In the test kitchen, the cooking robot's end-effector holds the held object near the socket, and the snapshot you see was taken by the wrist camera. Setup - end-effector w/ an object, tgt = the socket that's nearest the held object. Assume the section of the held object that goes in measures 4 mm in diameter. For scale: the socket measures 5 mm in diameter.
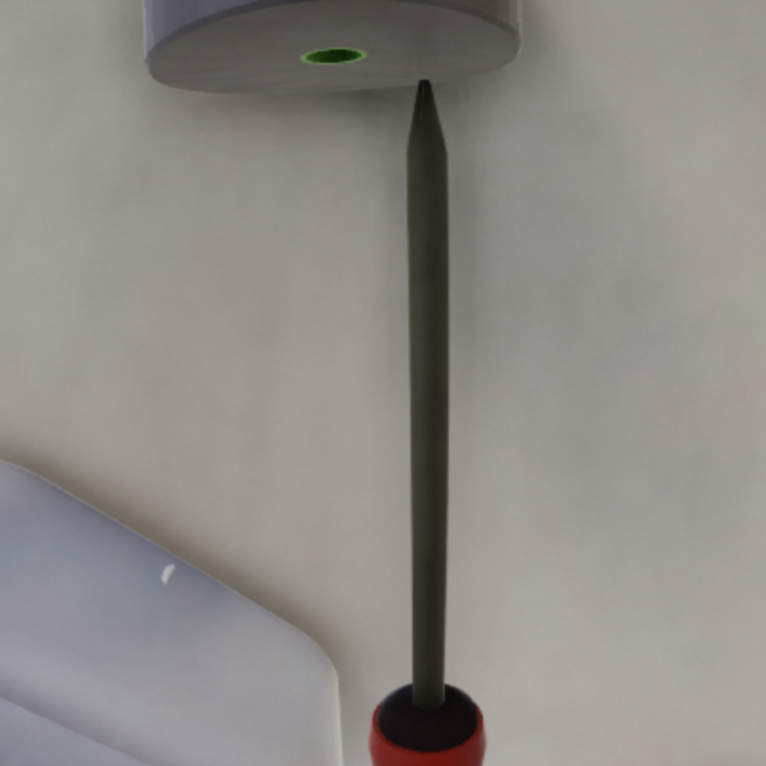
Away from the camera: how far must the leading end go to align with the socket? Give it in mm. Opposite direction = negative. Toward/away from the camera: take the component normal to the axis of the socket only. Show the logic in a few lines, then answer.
Leading end at (424, 81), socket at (333, 56)
Gap along the axis ≈ 2.6 mm
Pushed straight in, it lands at (423, 57)
Its miss has a component of 3.6 px away from the camera
Scale that way ≈ 2.59 px/mm
Offset = 3.6 / 2.59 = 1.4 mm
Final answer: -1.4

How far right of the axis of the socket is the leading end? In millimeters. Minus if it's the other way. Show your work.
Leading end at (424, 81), socket at (333, 56)
Gap along the axis ≈ 2.6 mm
Pushed straight in, it lands at (423, 57)
Its miss has a component of 90.3 px right
Scale that way ≈ 11.05 px/mm
Offset = 90.3 / 11.05 = 8.2 mm
Final answer: +8.2

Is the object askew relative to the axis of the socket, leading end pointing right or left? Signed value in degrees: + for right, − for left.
0

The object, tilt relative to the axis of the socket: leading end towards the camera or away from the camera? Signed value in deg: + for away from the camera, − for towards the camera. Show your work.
Leading end at (424, 81)
50 mm back along its center line: (429, 553)
If it were straight, that would be at (429, 534)
The difference has a component of 20.9 px towards the camera
At about 4.23 px/mm, that's 20.9 / 4.23 = 4.9 mm
Its back end leans asin(4.9 / 50) = 6° that way, so its leading end points away from the camera
Final answer: +6

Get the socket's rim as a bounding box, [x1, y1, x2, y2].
[306, 49, 361, 62]

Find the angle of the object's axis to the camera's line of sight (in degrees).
71 deg
